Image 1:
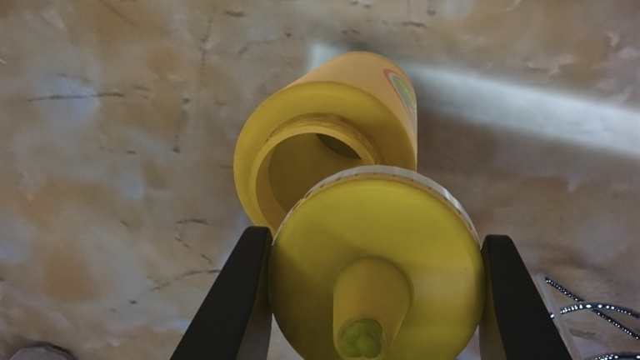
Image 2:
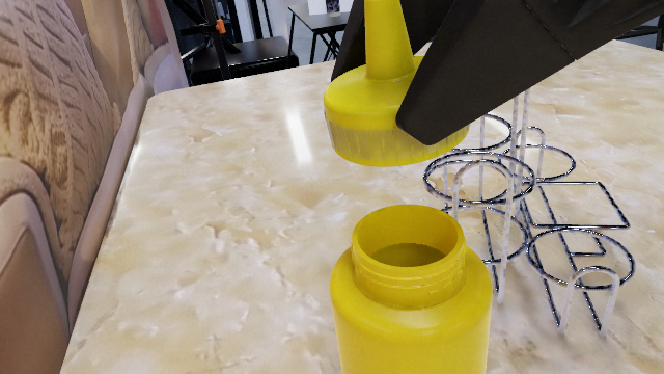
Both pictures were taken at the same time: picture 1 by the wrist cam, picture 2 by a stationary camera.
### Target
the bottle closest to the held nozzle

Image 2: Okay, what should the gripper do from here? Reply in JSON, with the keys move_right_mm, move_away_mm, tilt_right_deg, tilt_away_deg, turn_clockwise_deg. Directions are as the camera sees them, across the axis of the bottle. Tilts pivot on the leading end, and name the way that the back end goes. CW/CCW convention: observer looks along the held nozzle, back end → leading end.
{"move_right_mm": 1.1, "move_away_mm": -17.9, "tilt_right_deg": 5, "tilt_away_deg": 3, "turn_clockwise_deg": 0}
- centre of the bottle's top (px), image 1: [313, 191]
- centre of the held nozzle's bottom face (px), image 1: [378, 262]
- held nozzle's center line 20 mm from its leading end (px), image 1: [371, 299]
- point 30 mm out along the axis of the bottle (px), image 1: [288, 236]
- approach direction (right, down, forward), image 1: [0.14, -0.26, 0.95]
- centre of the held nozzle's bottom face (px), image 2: [398, 131]
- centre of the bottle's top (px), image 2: [406, 234]
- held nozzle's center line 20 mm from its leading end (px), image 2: [389, 62]
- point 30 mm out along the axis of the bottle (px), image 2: [403, 133]
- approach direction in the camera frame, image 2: [0.11, 0.86, 0.50]
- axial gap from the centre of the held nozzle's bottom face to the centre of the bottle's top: 22.6 mm
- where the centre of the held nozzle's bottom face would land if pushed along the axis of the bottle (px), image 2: [401, 199]
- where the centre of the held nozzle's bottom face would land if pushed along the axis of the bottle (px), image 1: [384, 224]
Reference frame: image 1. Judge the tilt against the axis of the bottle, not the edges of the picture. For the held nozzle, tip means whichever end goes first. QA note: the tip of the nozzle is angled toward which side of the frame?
Right
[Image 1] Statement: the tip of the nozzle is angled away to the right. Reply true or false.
true
